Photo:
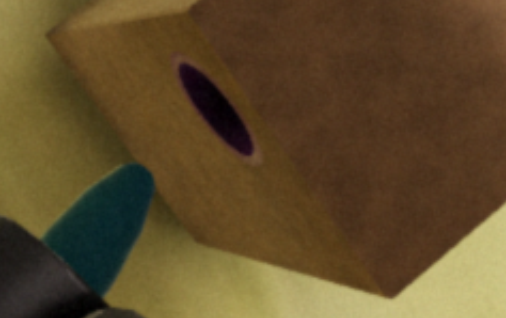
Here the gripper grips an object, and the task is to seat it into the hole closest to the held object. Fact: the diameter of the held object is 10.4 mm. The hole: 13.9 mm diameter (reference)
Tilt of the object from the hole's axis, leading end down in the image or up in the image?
up
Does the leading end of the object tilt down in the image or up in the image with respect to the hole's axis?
up
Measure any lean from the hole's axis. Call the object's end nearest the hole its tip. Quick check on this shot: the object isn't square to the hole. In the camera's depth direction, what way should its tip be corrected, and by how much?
Toward the camera, 12.5°
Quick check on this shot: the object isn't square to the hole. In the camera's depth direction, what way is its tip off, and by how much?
Away from the camera, 12.5°
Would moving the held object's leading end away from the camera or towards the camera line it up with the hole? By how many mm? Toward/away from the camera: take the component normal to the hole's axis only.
away, 0.1 mm
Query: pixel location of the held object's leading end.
(142, 171)
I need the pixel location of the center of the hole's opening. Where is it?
(215, 109)
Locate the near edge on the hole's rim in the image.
(227, 100)
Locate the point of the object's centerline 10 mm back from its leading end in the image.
(95, 235)
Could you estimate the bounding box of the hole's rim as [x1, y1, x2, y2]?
[178, 62, 253, 156]
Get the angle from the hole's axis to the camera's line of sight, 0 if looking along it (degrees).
75.3°
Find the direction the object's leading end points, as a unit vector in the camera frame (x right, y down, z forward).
[0.52, -0.77, 0.38]
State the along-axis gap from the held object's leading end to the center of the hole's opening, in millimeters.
11.8 mm
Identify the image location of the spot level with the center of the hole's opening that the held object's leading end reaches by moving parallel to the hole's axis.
(217, 112)
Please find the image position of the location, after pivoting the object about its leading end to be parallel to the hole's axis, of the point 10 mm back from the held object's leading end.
(76, 223)
